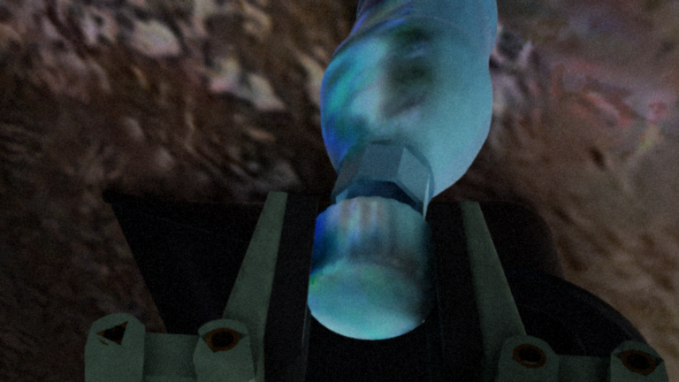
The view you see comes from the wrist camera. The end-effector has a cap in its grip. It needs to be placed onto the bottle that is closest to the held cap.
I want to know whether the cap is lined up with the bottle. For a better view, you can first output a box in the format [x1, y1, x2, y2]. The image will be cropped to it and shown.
[270, 110, 490, 330]
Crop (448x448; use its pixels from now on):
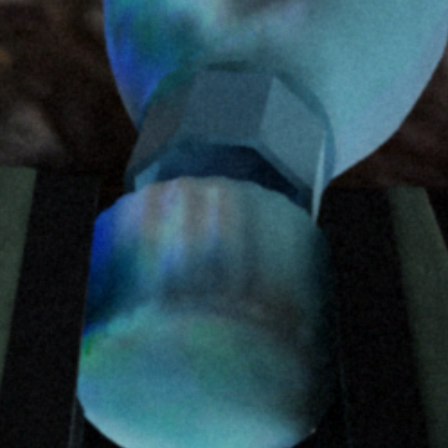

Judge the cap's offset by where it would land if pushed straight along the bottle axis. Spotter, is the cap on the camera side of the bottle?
Yes

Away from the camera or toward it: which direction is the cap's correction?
Away from the camera.

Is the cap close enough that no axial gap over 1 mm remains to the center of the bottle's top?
no

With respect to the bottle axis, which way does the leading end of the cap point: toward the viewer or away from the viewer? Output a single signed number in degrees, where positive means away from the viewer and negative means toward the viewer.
-7

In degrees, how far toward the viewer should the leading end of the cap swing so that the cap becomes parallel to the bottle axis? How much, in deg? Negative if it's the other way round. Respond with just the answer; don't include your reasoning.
-7
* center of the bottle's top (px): [217, 213]
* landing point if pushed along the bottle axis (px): [222, 203]

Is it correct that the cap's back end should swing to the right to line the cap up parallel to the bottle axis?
no

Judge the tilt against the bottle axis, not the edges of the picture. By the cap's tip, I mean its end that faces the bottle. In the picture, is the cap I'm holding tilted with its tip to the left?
Yes
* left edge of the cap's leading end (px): [77, 249]
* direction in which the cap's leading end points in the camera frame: [0.04, -0.68, 0.73]
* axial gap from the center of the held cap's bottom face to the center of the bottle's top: 14 mm
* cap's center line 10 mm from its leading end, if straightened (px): [191, 318]
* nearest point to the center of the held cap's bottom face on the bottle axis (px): [199, 278]
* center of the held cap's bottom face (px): [205, 267]
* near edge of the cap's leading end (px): [233, 175]
